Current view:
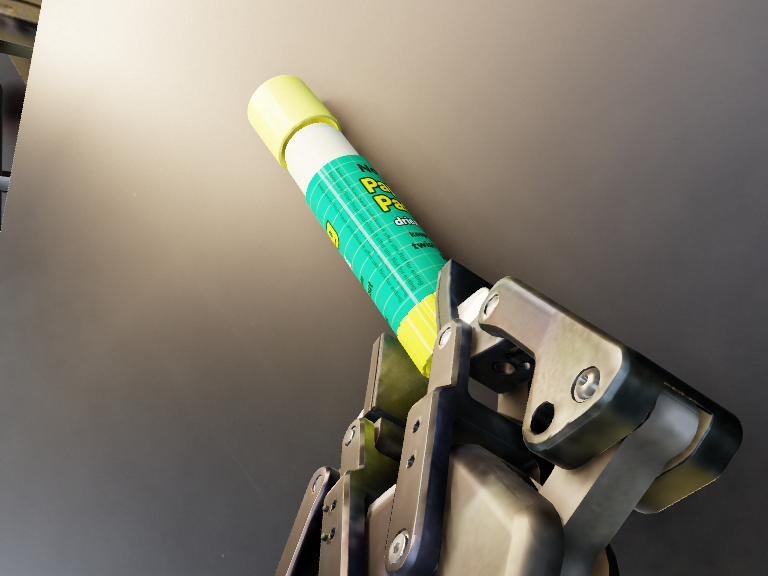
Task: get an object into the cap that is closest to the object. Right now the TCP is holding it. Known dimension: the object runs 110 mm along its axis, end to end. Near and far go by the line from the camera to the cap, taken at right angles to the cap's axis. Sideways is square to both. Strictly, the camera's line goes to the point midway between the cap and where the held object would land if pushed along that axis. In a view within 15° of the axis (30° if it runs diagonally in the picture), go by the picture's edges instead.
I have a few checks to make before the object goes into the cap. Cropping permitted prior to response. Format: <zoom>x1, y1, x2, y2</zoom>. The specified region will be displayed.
<zoom>240, 60, 490, 310</zoom>
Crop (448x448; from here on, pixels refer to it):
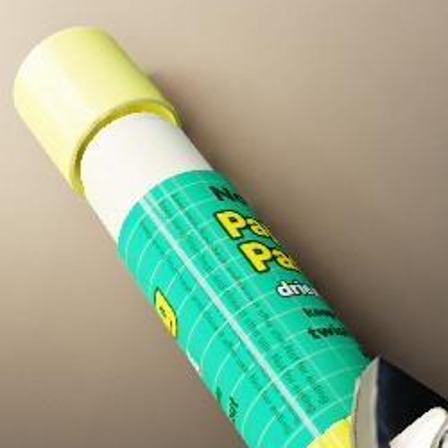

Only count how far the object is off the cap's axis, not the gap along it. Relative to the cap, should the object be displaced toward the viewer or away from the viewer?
Away from the viewer

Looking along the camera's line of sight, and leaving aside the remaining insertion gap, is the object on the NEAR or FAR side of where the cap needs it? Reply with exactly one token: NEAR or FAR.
NEAR

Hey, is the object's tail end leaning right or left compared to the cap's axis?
left

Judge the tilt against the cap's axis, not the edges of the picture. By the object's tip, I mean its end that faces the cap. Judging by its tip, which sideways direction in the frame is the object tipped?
Right

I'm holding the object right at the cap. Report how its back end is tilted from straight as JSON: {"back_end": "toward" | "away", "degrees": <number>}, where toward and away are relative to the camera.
{"back_end": "toward", "degrees": 3}

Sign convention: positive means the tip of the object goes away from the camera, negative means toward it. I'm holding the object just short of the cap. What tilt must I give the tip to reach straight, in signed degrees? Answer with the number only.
-3

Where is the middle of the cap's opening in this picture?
(126, 153)

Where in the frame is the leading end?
(127, 156)

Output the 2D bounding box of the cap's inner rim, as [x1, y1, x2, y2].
[74, 102, 177, 199]

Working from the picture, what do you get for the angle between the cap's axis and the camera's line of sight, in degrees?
50°

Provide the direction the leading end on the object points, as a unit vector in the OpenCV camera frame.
[-0.51, -0.72, 0.47]

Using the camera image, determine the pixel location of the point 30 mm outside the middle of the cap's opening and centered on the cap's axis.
(192, 236)

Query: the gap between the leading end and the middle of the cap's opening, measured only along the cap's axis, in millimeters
3 mm

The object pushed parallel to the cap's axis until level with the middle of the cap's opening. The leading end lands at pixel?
(122, 149)

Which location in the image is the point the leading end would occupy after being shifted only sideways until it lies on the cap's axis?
(132, 159)
